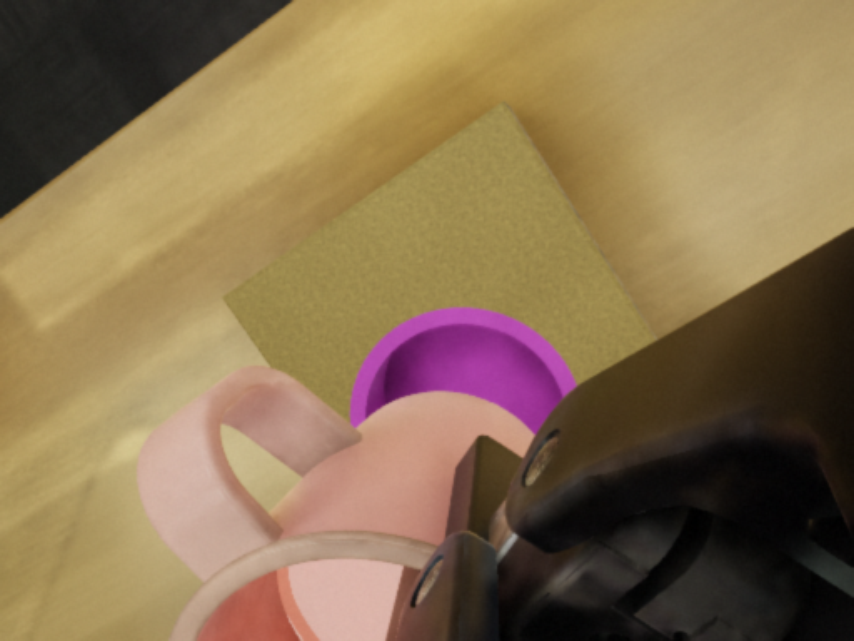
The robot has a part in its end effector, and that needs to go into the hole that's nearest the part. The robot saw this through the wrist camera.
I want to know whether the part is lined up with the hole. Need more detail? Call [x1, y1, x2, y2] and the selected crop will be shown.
[200, 120, 710, 630]
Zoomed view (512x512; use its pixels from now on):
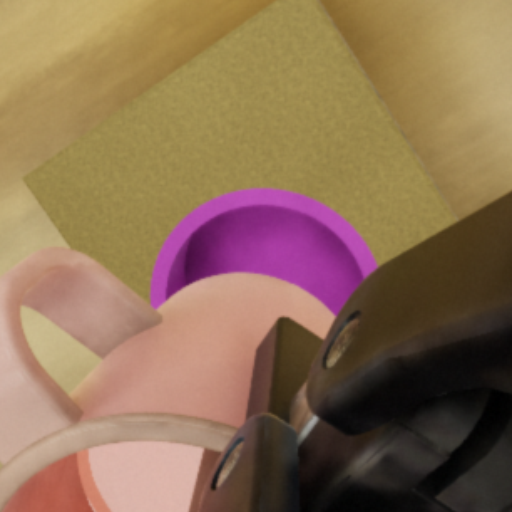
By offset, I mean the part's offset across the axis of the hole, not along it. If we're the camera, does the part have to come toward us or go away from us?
away from us
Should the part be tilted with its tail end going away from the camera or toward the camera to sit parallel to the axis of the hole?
Toward
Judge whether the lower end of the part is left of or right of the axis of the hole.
Right
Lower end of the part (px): (249, 370)
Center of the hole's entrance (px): (264, 303)
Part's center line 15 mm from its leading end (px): (238, 410)
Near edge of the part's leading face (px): (277, 275)
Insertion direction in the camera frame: [0.15, -0.22, 0.96]
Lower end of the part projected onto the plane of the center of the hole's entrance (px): (273, 287)
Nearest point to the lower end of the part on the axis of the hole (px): (238, 392)
